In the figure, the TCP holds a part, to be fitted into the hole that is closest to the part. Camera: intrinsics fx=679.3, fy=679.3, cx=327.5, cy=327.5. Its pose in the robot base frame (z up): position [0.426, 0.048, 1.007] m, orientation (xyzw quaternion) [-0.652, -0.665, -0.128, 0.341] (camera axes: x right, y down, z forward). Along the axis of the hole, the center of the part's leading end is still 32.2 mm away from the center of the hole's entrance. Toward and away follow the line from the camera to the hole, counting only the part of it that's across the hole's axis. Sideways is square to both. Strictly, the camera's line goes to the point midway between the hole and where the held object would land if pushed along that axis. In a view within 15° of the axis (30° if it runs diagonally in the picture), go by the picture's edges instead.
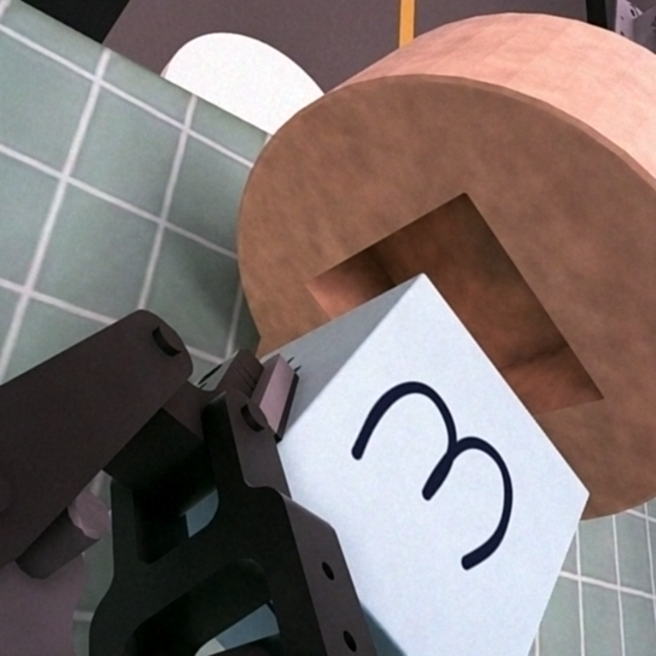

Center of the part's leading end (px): [409, 417]
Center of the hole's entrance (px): [440, 335]
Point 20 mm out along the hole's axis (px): [411, 374]
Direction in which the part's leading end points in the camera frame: [0.52, -0.56, 0.64]
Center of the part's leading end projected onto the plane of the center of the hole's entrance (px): [456, 349]
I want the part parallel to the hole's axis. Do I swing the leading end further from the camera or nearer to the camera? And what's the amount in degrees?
0 deg
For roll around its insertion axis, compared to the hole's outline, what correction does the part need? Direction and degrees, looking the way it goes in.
Clockwise 2°
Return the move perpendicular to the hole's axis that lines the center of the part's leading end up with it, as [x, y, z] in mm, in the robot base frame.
[-4.5, -4.1, -2.2]
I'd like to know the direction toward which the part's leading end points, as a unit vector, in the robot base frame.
[-0.67, 0.74, 0.00]
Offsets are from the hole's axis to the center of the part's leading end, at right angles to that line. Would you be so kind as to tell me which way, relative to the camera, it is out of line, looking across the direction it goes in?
Away from the camera
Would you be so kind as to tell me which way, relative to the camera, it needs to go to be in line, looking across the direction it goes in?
Toward the camera
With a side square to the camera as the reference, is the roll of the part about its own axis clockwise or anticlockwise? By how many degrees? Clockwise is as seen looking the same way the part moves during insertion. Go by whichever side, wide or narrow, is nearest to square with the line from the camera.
Clockwise, 26 deg
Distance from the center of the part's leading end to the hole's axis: 0.0065 m
